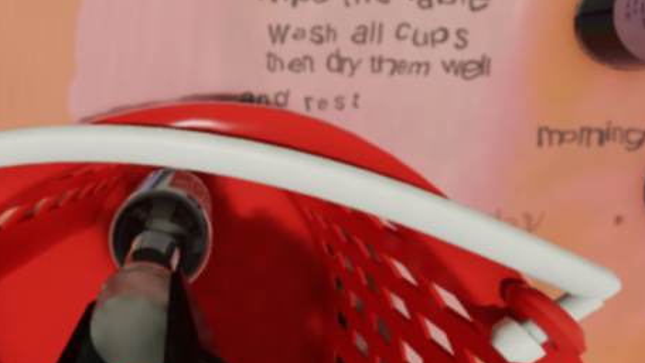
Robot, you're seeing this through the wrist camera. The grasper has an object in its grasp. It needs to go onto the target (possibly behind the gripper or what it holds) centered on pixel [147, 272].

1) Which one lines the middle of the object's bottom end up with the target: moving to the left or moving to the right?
Left

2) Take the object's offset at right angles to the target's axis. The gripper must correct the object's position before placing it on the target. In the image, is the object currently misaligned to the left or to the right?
To the right

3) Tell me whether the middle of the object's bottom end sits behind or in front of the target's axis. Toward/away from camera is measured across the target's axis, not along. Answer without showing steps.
Behind

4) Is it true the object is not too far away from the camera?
No

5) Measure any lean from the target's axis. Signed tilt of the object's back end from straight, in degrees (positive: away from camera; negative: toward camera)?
+6°

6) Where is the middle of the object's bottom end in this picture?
(146, 299)

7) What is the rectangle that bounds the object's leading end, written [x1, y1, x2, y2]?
[106, 260, 187, 336]

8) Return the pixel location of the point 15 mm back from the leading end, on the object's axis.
(133, 335)

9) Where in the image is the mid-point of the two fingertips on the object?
(140, 288)

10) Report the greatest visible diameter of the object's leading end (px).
84 px

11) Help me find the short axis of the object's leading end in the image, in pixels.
74 px

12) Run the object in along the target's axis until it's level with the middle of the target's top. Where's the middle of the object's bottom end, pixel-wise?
(151, 281)

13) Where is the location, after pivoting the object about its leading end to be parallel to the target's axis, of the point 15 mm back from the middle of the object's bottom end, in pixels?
(136, 329)
